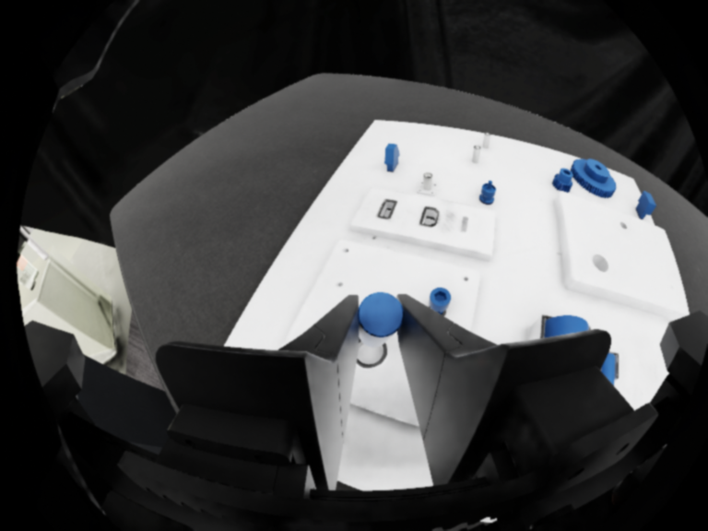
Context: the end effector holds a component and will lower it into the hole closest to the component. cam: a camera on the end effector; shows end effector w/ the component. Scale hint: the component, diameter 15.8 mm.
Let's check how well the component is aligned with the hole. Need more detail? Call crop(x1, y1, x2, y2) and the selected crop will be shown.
crop(320, 210, 480, 370)
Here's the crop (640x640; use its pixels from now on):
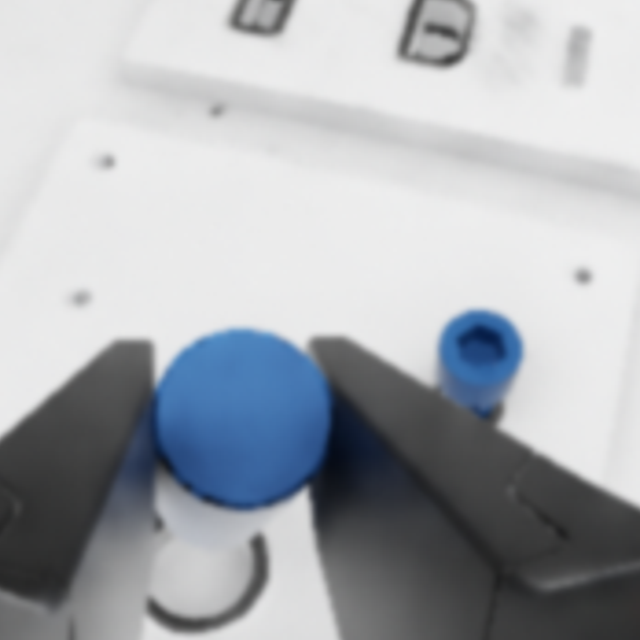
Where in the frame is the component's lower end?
(214, 489)
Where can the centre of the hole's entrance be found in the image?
(197, 564)
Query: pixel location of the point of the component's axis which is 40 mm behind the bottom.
(236, 435)
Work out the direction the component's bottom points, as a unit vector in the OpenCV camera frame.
[0.02, 0.36, 0.93]
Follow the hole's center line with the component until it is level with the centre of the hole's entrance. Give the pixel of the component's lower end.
(230, 554)
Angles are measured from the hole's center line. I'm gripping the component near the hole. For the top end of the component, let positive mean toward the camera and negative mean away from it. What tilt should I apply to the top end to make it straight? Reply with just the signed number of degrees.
-16
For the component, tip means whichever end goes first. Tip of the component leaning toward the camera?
No
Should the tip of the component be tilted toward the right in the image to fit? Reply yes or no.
yes
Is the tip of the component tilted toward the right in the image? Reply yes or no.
no
